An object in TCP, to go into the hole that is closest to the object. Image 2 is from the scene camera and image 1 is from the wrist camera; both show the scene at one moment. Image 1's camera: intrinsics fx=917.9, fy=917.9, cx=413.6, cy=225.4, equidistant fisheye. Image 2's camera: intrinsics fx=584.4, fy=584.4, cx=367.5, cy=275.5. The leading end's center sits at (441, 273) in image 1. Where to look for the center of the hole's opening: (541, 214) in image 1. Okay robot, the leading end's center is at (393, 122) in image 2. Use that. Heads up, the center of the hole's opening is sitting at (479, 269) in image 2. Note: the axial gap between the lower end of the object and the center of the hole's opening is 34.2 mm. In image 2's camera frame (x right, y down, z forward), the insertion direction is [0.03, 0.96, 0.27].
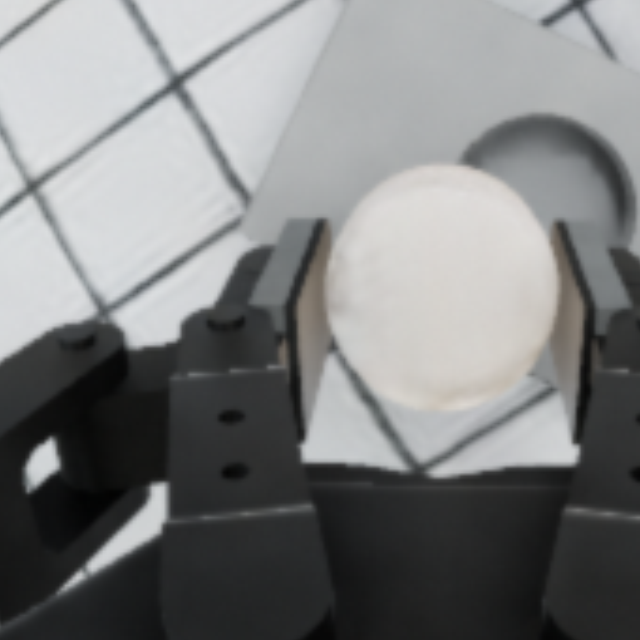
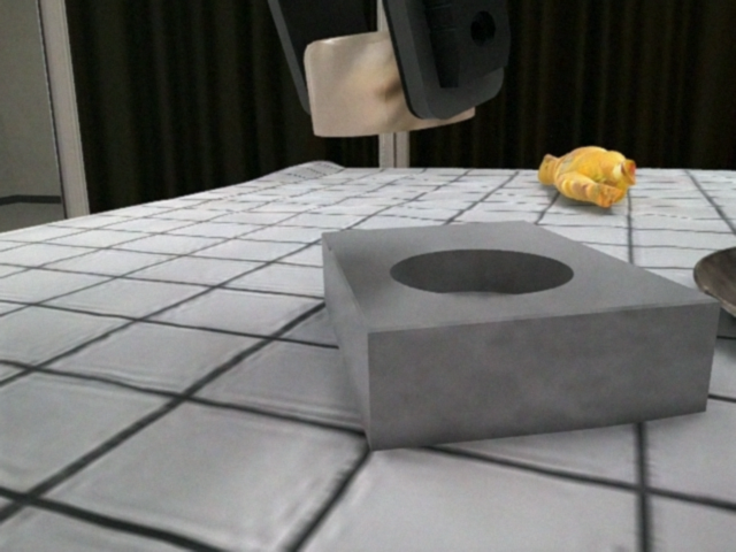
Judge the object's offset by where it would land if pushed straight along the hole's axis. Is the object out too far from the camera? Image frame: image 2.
Yes

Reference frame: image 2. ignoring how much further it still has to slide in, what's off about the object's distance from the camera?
it's too far

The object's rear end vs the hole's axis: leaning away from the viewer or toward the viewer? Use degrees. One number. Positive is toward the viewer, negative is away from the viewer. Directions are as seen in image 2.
+5

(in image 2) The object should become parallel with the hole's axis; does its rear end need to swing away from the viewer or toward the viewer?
Away

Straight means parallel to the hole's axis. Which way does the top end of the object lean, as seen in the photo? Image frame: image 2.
Left

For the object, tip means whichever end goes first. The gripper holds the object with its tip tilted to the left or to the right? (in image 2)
The tip is tilted to the right.

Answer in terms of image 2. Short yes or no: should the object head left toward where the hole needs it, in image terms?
No

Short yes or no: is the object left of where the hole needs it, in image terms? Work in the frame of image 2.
Yes

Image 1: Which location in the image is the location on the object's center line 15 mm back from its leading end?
(441, 294)

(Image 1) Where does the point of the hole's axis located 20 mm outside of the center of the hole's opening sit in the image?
(550, 218)

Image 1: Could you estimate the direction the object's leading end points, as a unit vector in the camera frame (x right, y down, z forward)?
[0.03, -0.17, 0.98]

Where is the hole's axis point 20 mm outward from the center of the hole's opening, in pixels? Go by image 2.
(481, 185)

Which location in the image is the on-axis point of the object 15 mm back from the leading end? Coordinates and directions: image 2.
(387, 57)

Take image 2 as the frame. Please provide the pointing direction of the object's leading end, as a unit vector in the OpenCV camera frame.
[0.12, 0.93, 0.35]

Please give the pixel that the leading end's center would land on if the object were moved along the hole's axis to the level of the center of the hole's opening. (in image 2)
(395, 260)

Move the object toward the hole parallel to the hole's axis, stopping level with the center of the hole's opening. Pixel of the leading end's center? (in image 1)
(445, 257)

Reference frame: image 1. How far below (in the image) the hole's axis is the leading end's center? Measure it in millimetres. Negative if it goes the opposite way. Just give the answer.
+9.2

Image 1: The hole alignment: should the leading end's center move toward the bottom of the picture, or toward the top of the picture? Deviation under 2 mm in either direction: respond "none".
Up
